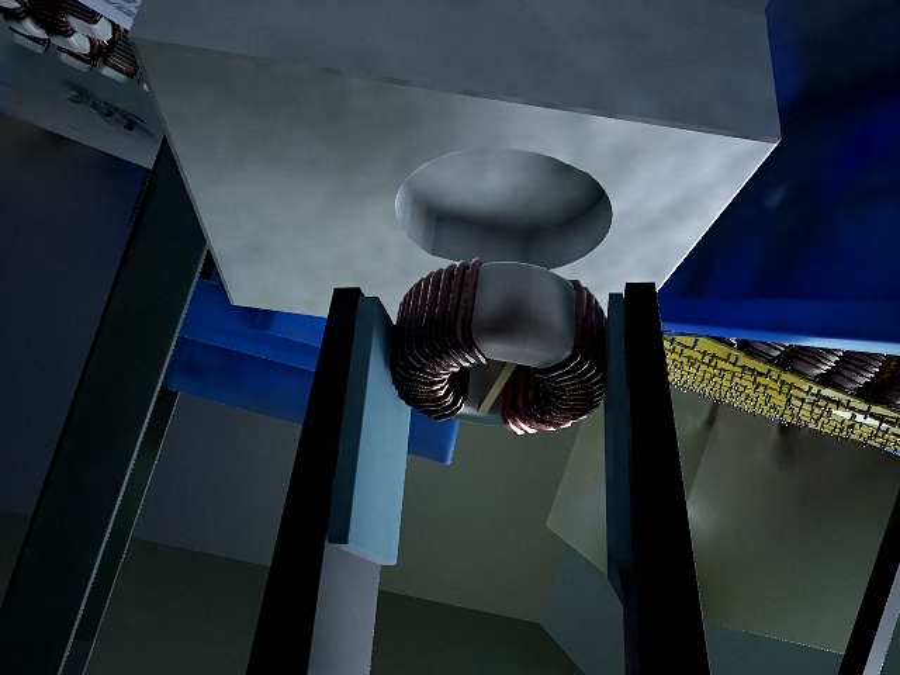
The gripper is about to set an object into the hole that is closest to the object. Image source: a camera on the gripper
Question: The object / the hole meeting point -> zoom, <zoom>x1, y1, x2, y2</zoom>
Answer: <zoom>300, 50, 690, 440</zoom>
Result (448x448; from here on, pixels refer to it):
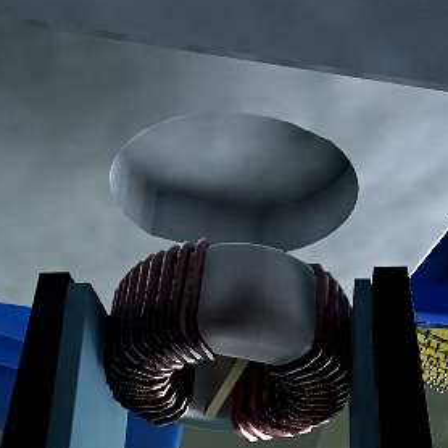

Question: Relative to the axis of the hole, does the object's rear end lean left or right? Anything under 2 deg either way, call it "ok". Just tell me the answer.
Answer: ok

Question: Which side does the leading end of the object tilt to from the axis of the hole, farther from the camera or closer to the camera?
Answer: farther

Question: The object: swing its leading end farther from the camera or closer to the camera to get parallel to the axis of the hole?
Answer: closer

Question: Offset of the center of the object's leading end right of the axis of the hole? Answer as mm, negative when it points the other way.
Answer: 1.2

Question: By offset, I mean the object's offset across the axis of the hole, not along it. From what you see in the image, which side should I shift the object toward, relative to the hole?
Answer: The left
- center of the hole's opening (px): (232, 194)
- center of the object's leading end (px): (231, 300)
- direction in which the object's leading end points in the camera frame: [0.09, -0.85, 0.52]
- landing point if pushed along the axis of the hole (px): (239, 193)
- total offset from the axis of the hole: 1.3 mm
